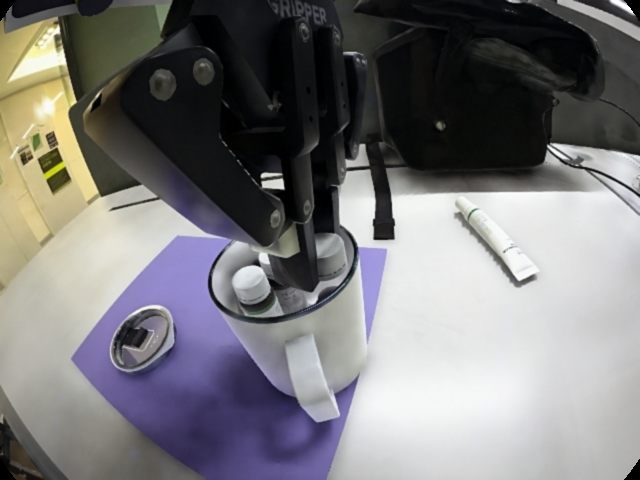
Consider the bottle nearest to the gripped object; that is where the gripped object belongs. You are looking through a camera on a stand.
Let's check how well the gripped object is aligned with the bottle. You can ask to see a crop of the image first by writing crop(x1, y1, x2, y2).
crop(260, 220, 370, 330)
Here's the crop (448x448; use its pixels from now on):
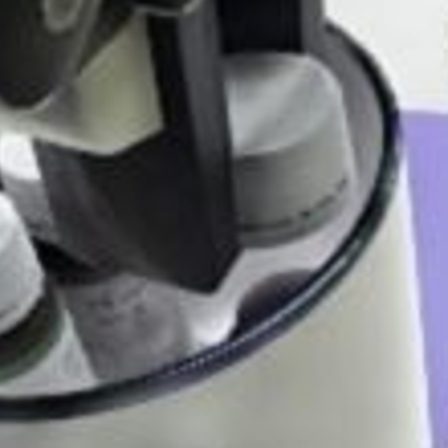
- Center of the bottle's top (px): (294, 312)
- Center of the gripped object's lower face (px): (265, 190)
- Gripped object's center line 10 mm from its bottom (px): (250, 123)
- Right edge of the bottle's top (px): (354, 299)
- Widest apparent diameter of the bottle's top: 121 px
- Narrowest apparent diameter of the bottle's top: 88 px
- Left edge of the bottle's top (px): (235, 324)
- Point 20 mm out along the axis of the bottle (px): (271, 203)
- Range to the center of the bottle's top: 14.6 cm
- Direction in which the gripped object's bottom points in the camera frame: [0.18, 0.82, 0.54]
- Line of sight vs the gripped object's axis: 51 degrees
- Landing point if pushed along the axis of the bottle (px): (291, 312)
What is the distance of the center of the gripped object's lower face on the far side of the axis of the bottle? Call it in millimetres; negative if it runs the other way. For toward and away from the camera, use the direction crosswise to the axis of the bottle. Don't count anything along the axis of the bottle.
0.0
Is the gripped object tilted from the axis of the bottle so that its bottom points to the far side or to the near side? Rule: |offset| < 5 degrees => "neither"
neither
